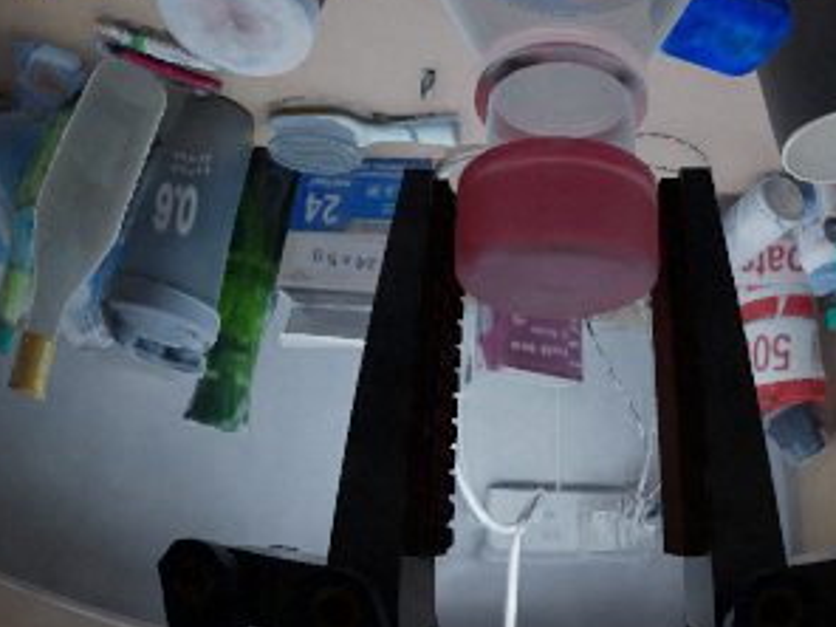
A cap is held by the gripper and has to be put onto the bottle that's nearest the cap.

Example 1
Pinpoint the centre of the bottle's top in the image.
(559, 177)
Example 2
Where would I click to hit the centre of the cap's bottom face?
(557, 190)
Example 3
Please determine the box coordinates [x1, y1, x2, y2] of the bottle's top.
[482, 134, 636, 213]
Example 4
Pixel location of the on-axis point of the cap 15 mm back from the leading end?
(556, 277)
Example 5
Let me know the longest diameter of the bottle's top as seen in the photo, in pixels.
154 px
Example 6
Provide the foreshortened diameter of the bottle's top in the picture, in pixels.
79 px
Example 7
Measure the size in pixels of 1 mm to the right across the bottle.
5.9
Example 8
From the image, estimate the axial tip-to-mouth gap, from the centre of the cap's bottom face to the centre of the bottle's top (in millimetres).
5.2 mm
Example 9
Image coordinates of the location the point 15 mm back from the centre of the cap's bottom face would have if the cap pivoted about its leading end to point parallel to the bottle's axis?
(555, 277)
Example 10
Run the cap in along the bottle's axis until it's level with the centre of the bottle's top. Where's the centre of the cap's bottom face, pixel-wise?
(558, 163)
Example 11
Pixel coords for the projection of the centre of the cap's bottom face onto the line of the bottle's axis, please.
(559, 204)
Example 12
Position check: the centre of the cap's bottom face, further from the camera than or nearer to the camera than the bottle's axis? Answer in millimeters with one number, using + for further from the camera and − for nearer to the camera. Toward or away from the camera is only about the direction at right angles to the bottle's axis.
-4.7
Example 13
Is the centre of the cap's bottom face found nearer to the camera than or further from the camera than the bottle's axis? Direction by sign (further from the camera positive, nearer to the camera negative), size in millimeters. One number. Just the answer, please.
-4.7
